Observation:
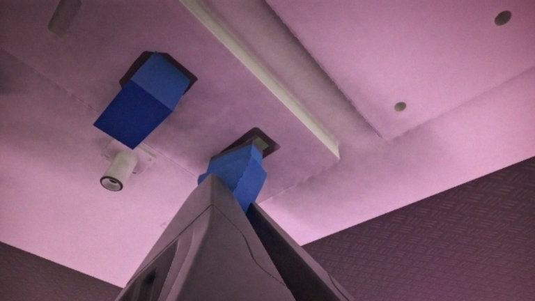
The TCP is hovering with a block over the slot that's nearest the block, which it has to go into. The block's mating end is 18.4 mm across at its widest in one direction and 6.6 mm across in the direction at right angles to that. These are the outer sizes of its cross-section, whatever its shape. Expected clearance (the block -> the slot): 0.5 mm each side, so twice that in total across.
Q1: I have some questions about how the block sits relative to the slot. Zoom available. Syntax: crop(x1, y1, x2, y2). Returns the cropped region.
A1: crop(180, 100, 290, 210)
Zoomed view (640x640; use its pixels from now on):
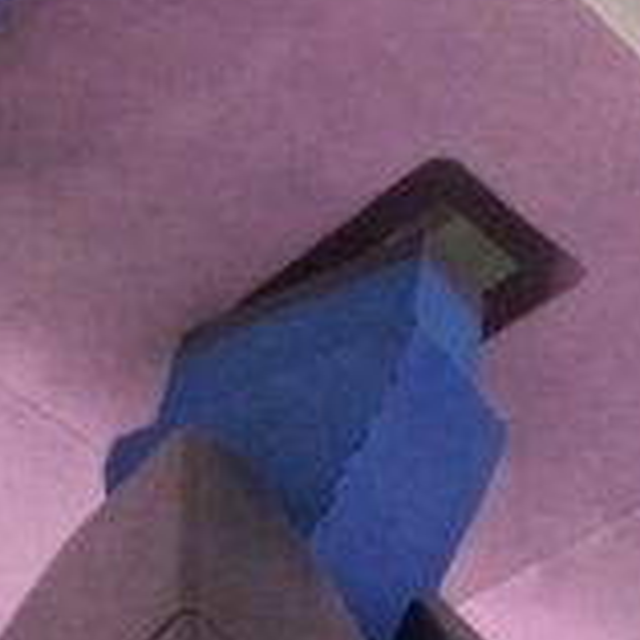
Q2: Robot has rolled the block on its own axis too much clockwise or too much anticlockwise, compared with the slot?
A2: clockwise
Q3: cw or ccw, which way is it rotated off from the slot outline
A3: cw
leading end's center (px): (330, 317)
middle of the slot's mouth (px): (374, 312)
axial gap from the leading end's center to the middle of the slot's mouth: 1.5 mm
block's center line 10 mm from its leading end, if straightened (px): (304, 438)
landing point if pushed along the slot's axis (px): (333, 300)
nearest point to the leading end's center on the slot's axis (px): (371, 329)
